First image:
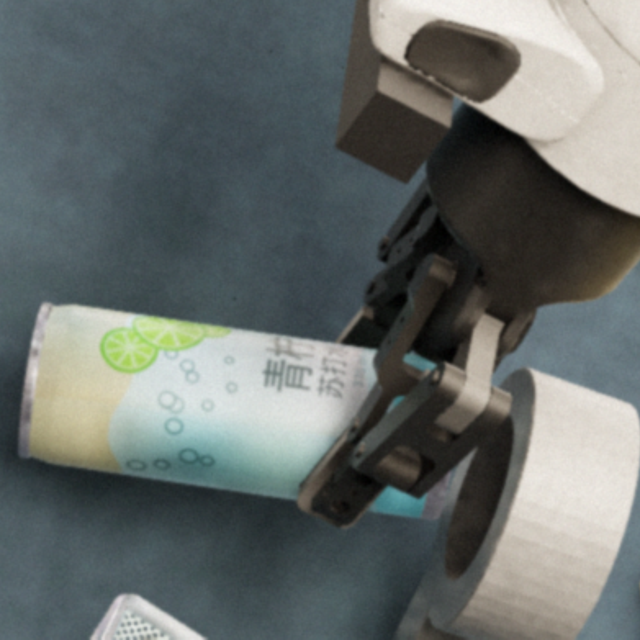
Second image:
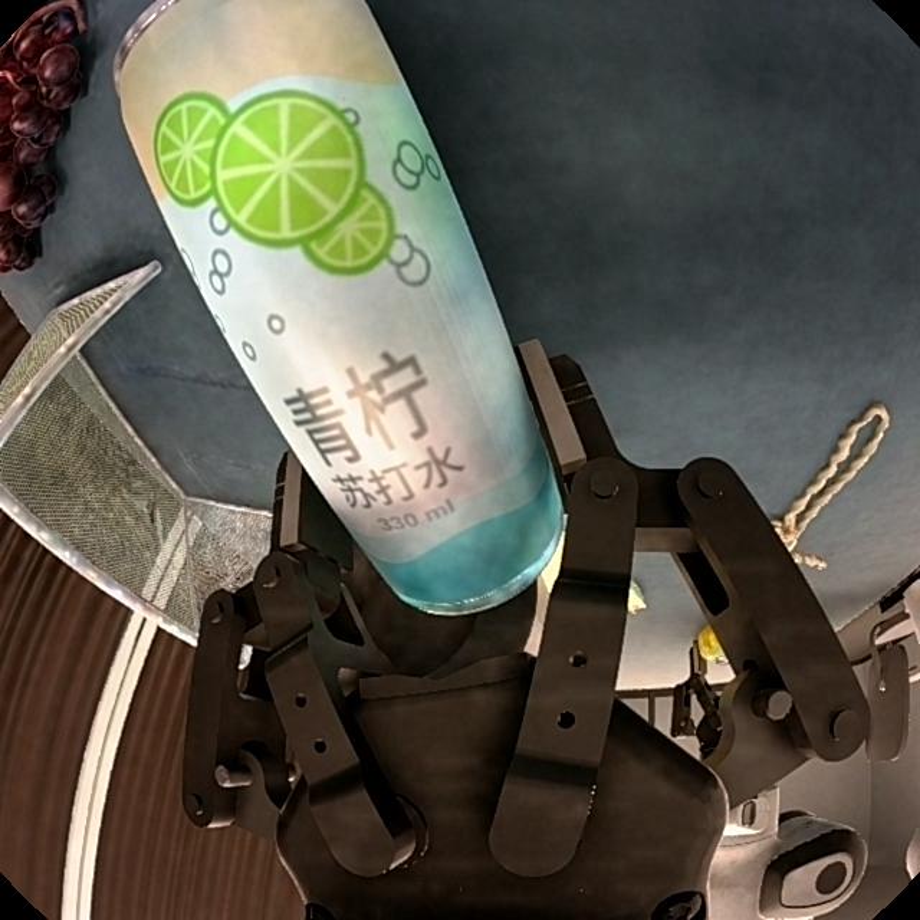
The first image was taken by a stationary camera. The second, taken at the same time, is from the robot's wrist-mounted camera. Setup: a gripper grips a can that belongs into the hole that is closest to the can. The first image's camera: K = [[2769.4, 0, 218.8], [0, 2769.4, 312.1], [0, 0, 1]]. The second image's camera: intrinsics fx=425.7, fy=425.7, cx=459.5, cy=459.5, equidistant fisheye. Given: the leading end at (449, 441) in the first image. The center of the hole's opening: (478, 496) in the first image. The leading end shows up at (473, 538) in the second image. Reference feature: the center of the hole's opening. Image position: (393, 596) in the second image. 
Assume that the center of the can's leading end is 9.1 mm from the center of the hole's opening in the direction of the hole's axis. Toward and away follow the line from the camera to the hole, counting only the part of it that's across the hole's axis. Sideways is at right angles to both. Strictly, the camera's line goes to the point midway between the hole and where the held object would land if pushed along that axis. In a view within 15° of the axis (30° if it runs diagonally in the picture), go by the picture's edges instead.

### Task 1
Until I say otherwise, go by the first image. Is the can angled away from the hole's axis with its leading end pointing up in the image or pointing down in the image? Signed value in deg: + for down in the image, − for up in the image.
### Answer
-10.6
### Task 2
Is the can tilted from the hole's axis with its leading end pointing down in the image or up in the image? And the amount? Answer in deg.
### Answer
Up, 10.6°
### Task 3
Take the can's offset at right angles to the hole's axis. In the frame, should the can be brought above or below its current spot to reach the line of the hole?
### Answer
Below
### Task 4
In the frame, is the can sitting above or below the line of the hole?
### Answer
Above
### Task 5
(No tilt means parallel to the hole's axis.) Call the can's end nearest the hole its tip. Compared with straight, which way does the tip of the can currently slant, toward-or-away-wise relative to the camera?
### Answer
Toward the camera
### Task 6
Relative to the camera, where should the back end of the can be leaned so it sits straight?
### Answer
Toward the camera
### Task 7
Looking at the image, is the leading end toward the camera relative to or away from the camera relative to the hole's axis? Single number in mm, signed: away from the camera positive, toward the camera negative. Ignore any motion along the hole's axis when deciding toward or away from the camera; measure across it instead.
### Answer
28.3
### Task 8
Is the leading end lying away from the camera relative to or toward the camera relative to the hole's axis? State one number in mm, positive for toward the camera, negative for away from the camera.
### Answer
-28.3
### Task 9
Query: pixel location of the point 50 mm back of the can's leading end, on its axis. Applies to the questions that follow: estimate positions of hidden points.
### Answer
(306, 420)
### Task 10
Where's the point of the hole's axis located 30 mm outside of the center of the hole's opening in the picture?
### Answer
(395, 467)
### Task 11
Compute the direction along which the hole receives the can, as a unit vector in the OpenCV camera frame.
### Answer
[0.94, 0.33, 0.12]
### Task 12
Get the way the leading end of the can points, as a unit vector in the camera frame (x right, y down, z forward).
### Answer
[0.99, 0.15, -0.02]
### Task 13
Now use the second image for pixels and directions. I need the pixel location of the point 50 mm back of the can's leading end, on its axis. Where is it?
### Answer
(400, 392)
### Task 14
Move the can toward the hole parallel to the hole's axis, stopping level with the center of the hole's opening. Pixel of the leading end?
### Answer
(482, 552)
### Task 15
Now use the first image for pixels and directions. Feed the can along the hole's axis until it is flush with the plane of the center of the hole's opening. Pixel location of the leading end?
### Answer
(474, 450)
